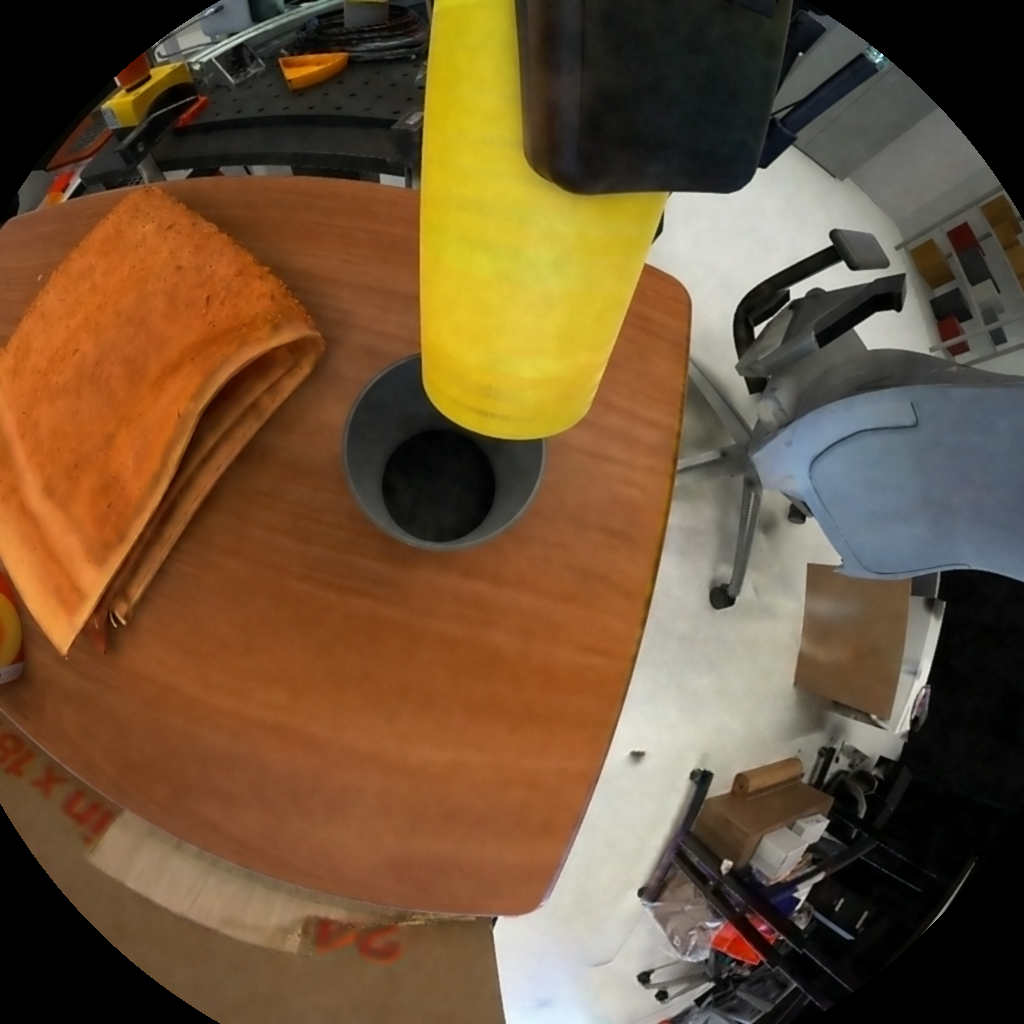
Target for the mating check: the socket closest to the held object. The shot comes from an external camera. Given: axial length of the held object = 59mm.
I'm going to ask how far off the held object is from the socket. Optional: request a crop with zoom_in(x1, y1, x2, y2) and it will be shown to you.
zoom_in(230, 60, 780, 610)
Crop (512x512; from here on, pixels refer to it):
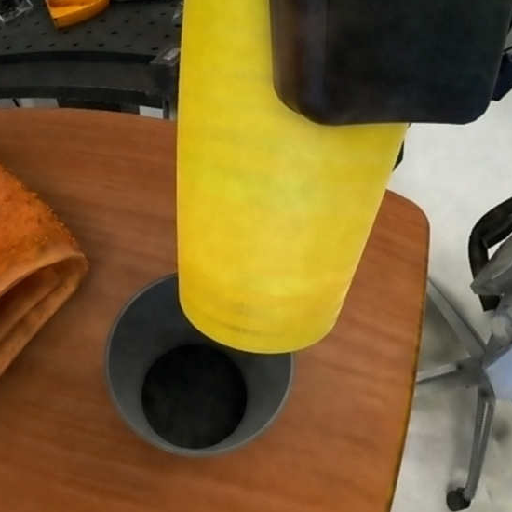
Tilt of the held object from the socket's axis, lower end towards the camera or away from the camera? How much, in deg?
towards, 23.7 degrees
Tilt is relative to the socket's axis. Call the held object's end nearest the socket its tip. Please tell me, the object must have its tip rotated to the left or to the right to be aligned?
To the left.
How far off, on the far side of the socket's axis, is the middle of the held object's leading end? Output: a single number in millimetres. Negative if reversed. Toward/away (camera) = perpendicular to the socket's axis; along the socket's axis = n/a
10.7
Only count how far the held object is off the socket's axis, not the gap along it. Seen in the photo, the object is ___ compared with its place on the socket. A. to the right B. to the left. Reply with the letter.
A
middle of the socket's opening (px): (200, 357)
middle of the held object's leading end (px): (260, 293)
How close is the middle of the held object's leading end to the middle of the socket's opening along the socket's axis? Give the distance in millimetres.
Hard to tell when looking along the axis: about 9 to 20 mm. A look from the side would help.
